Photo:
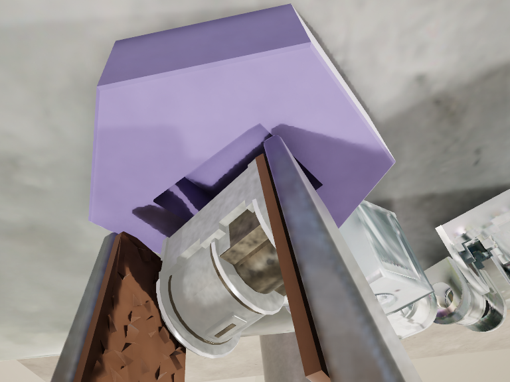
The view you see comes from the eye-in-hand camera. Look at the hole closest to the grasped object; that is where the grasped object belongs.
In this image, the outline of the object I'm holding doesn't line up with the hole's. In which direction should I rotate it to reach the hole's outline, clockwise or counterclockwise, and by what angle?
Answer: Clockwise, 4°.

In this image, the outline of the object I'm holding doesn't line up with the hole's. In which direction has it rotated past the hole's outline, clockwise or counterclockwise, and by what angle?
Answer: Counterclockwise, 4°.

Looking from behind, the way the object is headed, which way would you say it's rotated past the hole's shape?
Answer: Counterclockwise.

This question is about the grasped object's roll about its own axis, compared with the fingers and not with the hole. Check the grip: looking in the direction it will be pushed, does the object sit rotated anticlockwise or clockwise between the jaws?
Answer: It sits rotated anticlockwise between the jaws.

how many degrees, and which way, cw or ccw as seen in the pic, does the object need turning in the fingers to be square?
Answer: 12° cw

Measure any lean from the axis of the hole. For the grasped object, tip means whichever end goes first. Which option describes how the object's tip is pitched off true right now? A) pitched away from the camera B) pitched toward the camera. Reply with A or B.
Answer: A

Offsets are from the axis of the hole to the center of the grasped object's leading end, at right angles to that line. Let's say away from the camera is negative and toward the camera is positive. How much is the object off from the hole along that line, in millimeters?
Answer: -8 mm

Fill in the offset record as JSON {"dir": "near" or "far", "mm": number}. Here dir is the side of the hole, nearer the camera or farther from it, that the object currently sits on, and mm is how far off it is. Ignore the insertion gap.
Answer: {"dir": "far", "mm": 8}

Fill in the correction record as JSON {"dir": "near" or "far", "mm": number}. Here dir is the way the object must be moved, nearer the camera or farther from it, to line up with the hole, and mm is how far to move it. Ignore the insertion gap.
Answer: {"dir": "near", "mm": 8}
